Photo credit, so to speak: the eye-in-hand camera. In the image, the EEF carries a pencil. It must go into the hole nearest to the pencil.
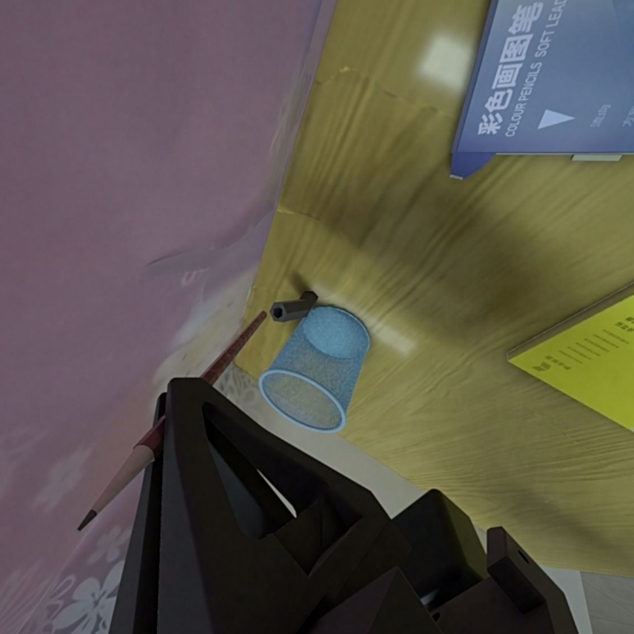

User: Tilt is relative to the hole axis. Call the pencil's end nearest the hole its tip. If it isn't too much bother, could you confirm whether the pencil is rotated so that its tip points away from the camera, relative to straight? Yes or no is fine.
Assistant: Yes

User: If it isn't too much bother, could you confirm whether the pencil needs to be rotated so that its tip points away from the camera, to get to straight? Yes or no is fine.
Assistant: No

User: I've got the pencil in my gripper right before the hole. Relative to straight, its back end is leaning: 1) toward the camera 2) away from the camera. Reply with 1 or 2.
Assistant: 1

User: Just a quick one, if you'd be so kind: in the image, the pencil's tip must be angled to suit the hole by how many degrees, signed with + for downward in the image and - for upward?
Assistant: +12.0°

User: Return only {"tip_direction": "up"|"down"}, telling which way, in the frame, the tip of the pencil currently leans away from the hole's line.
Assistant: {"tip_direction": "up"}

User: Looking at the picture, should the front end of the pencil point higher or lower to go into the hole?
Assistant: lower

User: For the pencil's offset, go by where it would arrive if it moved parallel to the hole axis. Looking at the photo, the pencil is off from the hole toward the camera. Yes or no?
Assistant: Yes

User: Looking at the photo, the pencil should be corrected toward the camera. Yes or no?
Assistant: No

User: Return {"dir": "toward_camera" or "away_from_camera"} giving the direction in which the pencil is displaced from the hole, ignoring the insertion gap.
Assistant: {"dir": "toward_camera"}
